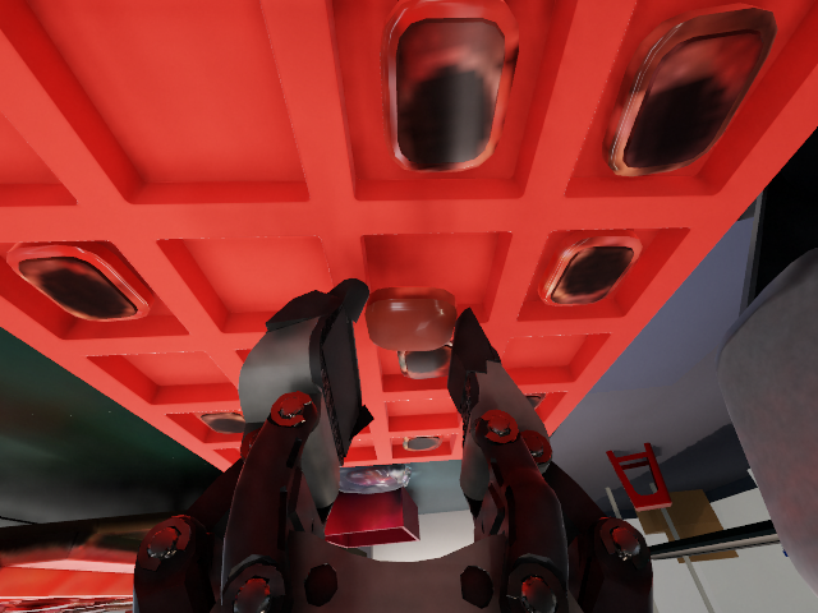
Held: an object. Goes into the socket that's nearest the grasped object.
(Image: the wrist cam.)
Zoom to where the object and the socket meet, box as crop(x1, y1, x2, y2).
crop(260, 110, 600, 450)
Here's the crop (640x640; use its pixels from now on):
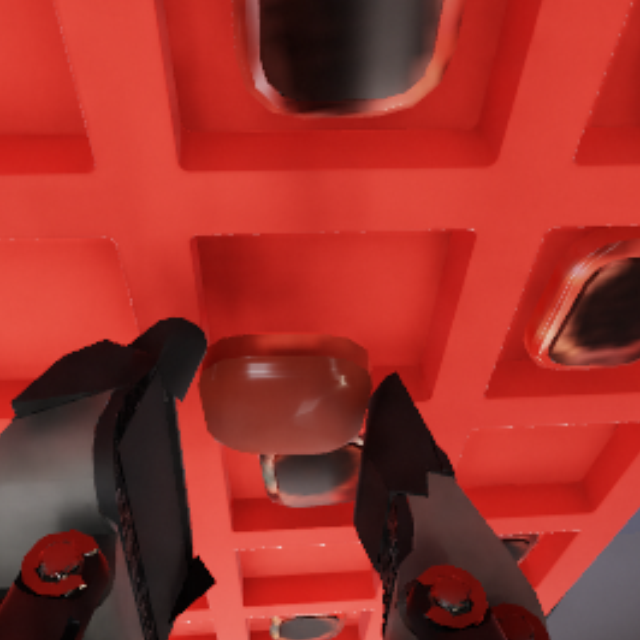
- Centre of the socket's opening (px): x=329, y=332
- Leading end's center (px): x=284, y=379
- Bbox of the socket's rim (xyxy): [188, 224, 484, 414]
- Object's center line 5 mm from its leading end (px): x=284, y=400
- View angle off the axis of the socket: 48 degrees
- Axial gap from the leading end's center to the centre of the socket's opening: 7.6 mm
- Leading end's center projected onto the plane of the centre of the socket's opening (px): x=281, y=351
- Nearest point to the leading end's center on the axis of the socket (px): x=333, y=360
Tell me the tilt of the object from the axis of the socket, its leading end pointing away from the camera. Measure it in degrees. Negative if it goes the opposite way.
-8
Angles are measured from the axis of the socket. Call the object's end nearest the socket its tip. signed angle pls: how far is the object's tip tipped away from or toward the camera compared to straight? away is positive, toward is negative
-8°
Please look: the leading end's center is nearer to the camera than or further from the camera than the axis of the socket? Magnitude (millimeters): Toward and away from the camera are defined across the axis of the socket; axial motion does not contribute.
3.9 mm further
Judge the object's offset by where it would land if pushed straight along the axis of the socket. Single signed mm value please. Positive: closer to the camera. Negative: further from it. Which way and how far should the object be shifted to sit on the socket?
3.9
